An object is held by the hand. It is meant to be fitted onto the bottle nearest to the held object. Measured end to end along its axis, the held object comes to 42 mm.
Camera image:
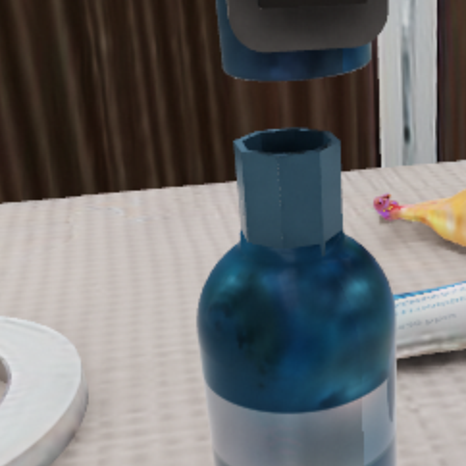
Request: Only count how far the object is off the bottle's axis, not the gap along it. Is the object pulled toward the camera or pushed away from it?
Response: pulled
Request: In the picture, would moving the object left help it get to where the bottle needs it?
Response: Yes
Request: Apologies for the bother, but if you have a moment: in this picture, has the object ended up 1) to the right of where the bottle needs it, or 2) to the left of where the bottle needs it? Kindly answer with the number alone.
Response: 1
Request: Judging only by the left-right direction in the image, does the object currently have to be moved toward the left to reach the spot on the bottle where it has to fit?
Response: Yes
